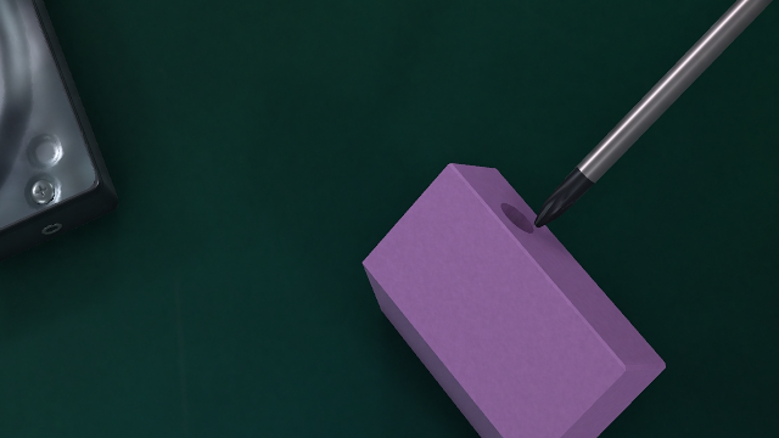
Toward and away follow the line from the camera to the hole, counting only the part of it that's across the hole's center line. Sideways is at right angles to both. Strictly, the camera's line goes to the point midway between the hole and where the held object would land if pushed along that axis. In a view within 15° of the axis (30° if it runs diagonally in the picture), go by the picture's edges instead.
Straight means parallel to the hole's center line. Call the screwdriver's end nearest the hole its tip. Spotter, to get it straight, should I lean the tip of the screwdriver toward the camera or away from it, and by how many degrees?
Away from the camera, 7°
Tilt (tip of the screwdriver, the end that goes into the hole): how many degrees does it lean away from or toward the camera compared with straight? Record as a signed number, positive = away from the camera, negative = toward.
-7°
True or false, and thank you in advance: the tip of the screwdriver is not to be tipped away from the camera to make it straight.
False
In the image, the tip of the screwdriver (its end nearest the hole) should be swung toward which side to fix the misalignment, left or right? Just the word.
right
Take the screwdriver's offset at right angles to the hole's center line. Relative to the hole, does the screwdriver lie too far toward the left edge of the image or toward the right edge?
It lies too far toward the right edge.
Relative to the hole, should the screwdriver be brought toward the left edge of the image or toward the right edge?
It should be brought toward the left edge.
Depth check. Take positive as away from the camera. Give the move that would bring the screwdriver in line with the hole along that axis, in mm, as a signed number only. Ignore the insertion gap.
-1.7
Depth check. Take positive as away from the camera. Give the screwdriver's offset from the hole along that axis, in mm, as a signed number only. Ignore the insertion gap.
+1.7
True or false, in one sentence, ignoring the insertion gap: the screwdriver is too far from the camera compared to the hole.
True, it is too far from the camera.
